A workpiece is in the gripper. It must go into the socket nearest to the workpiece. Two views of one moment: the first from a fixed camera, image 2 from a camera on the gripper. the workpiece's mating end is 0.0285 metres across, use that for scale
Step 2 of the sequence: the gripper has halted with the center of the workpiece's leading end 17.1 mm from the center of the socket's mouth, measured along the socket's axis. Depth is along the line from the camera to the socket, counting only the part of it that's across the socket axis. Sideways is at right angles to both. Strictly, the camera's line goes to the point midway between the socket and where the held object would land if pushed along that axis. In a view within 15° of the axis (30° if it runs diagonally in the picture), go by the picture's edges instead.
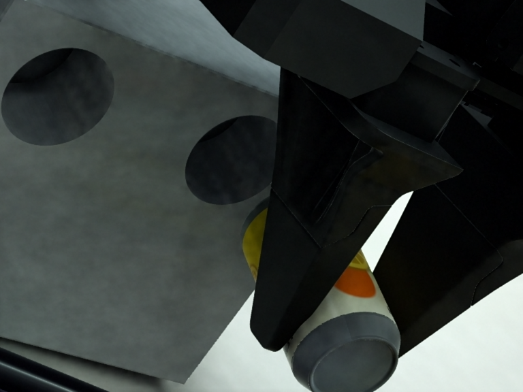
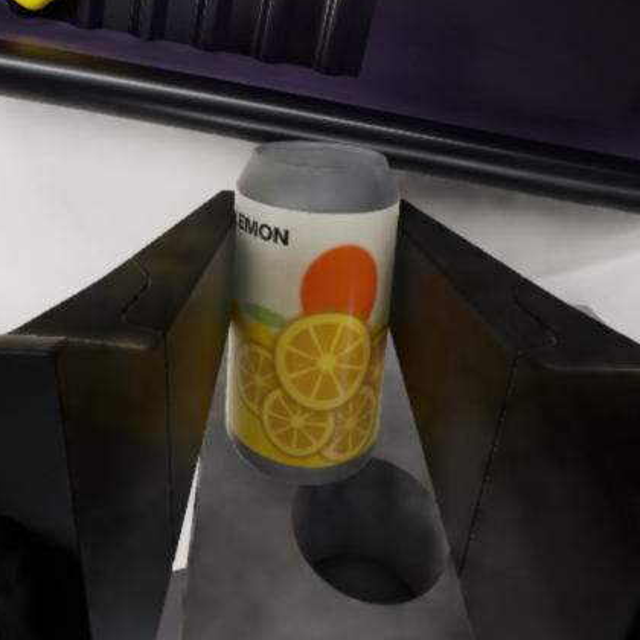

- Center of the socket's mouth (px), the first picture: (236, 160)
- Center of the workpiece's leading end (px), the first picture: (290, 223)
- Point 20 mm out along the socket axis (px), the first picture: (265, 206)
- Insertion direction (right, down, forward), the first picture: [-0.37, -0.60, 0.71]
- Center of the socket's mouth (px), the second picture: (368, 519)
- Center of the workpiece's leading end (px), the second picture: (300, 428)
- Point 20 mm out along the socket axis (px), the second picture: (376, 433)
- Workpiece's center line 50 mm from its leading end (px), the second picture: (317, 168)
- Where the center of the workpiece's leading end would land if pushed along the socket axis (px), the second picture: (297, 500)
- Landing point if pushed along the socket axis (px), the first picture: (265, 184)

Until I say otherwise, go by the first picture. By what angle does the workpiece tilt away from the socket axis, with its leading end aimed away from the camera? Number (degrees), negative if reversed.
-2

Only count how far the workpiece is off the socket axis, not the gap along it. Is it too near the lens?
No

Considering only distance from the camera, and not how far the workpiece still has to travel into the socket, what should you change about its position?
Move it closer to the camera

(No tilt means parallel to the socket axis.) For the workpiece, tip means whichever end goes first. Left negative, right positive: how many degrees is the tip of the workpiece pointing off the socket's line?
6°

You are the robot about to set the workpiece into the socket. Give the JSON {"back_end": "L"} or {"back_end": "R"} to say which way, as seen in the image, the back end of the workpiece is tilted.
{"back_end": "L"}

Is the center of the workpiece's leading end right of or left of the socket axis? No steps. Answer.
Right

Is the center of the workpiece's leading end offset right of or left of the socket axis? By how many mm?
Right, 3.2 mm

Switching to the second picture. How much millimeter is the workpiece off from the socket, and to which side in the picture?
13.6 mm to the left

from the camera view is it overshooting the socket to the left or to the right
to the left
